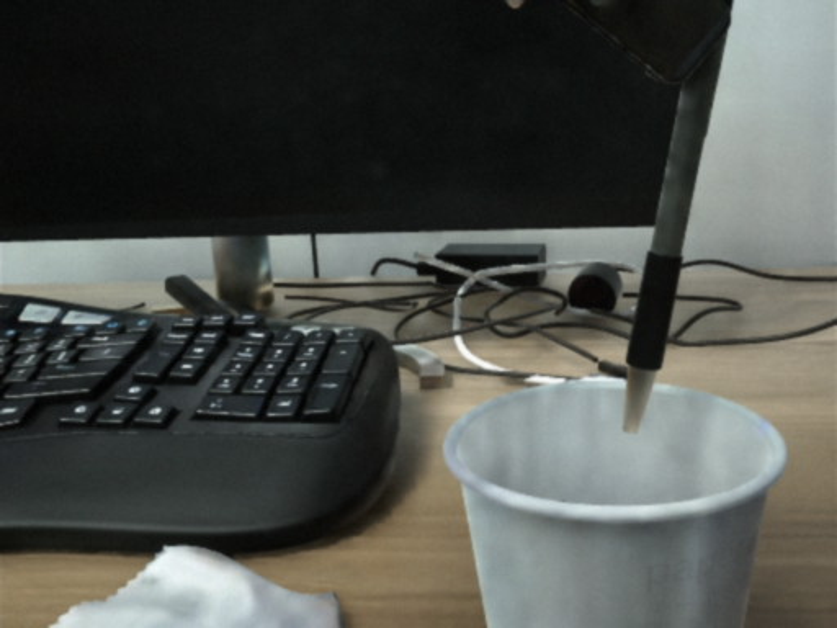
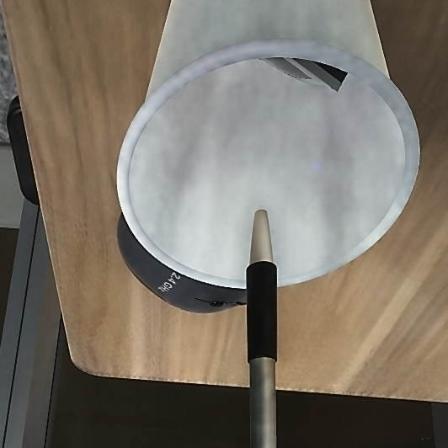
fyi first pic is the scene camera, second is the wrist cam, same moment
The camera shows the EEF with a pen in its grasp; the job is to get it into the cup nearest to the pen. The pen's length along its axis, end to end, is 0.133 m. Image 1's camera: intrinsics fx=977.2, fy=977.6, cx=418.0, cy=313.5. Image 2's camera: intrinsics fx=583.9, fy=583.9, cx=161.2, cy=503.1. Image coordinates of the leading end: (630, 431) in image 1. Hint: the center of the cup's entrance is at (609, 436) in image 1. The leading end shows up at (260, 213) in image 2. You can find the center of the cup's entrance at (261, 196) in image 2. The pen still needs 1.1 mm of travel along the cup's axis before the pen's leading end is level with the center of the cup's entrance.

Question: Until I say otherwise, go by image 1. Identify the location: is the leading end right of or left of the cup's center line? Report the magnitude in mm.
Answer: 5 mm right
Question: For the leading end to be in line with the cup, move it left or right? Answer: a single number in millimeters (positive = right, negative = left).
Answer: -5
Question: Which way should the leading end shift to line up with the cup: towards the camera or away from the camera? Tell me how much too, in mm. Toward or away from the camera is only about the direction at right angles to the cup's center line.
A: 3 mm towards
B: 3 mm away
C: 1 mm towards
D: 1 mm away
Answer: C
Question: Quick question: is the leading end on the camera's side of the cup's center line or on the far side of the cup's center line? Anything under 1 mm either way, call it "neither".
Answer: Far side
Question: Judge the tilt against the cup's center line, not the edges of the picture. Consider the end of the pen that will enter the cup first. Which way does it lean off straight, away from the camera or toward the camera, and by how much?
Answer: Toward the camera, 3.7°
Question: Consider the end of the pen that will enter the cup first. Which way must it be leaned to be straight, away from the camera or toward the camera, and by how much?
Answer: Away from the camera, 3.7°
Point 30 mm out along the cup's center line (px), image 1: (609, 328)
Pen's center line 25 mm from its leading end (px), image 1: (647, 341)
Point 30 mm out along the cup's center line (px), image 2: (260, 278)
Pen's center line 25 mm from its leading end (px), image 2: (261, 288)
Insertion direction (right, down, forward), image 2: [0.06, -0.95, 0.30]
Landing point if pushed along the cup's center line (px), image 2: (260, 210)
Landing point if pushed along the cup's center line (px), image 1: (630, 434)
